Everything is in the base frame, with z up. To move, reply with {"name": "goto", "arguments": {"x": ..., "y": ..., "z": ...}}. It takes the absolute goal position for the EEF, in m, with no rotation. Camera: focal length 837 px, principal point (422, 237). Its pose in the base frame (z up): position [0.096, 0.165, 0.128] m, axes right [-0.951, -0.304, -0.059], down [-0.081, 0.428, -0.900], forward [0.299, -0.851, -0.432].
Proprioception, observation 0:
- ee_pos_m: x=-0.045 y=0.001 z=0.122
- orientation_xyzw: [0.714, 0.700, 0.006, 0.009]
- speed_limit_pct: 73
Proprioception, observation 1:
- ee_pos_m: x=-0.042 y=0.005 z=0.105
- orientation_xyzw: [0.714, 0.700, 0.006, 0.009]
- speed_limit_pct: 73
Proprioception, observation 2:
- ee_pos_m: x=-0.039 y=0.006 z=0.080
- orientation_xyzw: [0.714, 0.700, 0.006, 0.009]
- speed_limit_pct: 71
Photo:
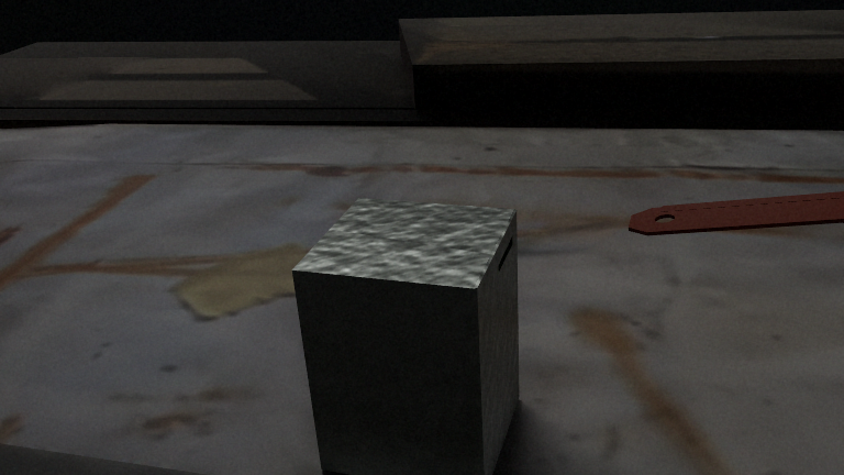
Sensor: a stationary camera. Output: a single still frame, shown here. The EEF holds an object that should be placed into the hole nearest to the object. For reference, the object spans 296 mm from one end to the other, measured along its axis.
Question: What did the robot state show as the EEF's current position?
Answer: x=-0.039 y=0.006 z=0.080

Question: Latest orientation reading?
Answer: [0.714, 0.700, 0.006, 0.009]

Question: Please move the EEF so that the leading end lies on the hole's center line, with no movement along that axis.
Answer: {"name": "goto", "arguments": {"x": -0.039, "y": 0.012, "z": 0.073}}

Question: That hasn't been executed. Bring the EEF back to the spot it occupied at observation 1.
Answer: {"name": "goto", "arguments": {"x": -0.042, "y": 0.005, "z": 0.105}}
